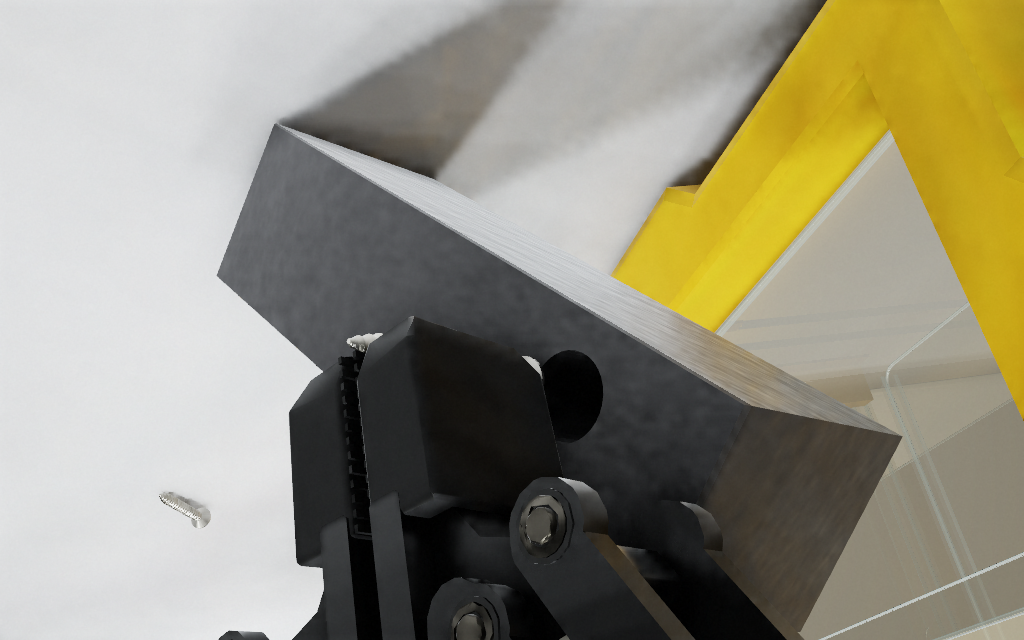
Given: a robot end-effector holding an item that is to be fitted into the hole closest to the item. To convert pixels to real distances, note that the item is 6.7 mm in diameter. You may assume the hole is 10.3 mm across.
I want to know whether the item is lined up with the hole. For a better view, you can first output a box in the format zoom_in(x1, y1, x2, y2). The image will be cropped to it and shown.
zoom_in(260, 160, 720, 620)
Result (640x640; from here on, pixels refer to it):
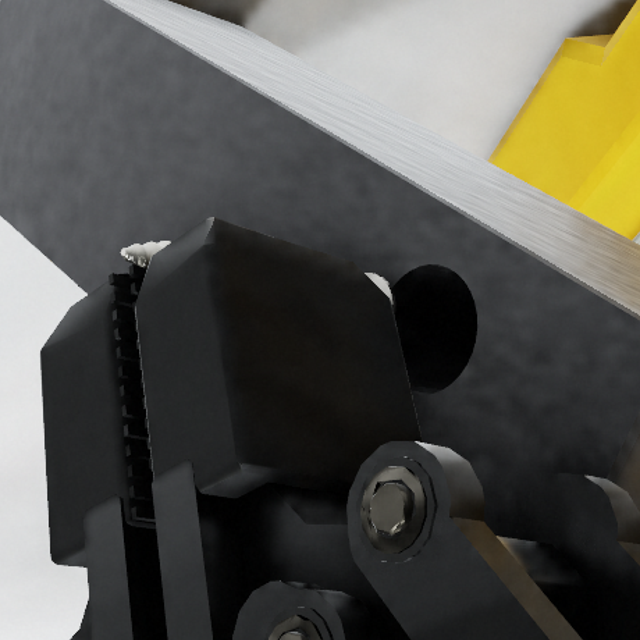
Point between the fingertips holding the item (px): (199, 214)
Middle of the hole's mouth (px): (426, 329)
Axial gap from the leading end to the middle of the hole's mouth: 0.0 cm
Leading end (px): (366, 313)
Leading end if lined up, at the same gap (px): (423, 328)
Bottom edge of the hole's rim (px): (414, 394)
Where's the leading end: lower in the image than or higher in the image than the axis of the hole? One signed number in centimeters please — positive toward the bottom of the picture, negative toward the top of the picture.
0.0
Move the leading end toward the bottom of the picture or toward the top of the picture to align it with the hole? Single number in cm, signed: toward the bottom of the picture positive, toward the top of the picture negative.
0.0
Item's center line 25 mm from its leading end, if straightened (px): (122, 270)
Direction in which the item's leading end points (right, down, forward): [0.67, 0.21, 0.71]
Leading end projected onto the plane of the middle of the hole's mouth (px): (368, 314)
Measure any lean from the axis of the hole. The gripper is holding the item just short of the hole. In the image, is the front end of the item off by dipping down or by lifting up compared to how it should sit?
down
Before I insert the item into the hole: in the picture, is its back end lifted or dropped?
Lifted
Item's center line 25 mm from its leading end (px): (127, 253)
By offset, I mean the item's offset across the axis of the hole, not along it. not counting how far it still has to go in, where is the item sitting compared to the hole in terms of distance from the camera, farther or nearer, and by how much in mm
farther, 6 mm
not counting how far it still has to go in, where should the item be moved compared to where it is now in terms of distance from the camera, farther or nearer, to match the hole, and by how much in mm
nearer, 6 mm
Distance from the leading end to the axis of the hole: 0.6 cm
